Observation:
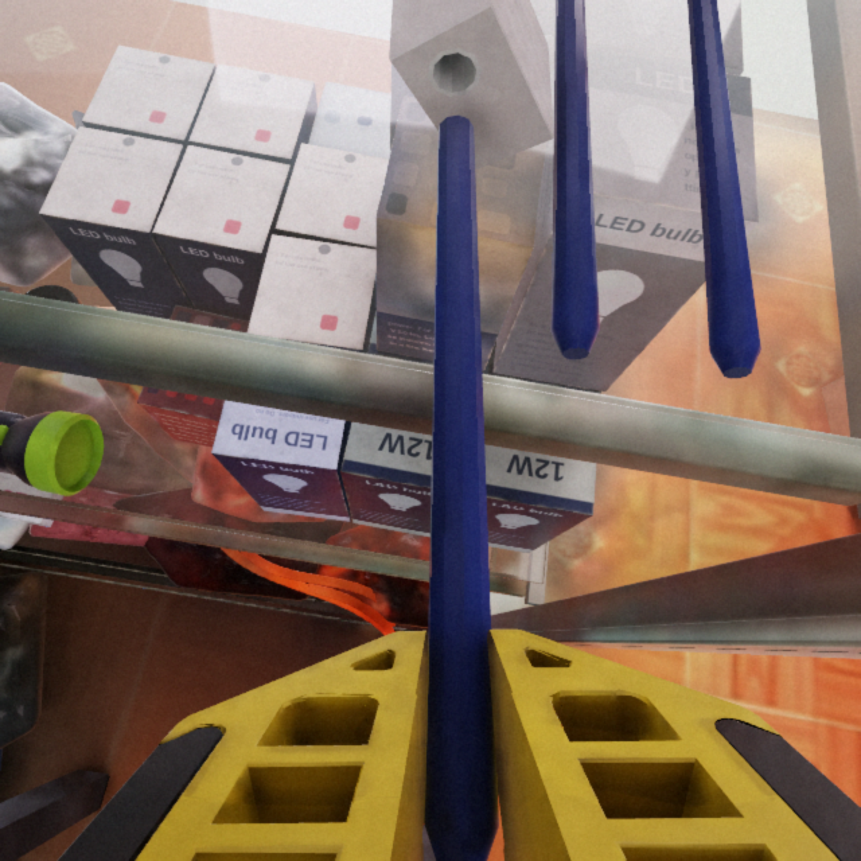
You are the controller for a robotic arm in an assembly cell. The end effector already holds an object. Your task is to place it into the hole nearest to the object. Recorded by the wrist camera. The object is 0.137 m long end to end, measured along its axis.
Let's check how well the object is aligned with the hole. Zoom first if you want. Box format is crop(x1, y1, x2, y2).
crop(280, 30, 570, 320)
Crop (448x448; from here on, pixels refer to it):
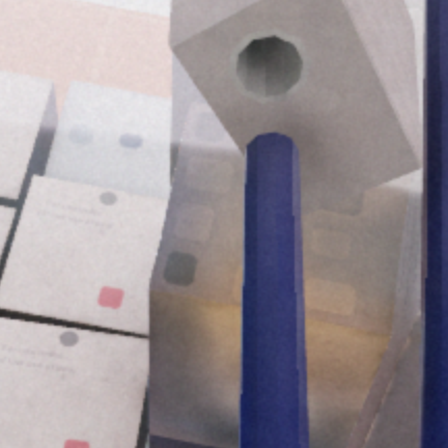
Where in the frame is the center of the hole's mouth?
(269, 67)
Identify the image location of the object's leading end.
(271, 155)
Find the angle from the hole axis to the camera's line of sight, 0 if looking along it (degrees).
39
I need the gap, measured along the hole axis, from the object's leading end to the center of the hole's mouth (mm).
9.5
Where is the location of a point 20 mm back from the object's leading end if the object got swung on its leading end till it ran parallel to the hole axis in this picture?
(270, 268)
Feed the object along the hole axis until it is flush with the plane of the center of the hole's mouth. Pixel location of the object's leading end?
(271, 105)
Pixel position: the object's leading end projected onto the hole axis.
(268, 118)
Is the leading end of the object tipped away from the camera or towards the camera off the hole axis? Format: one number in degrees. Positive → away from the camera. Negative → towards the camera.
+1
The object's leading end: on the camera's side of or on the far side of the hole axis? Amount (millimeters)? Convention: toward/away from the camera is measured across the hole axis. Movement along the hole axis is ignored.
6.2 mm to the far side
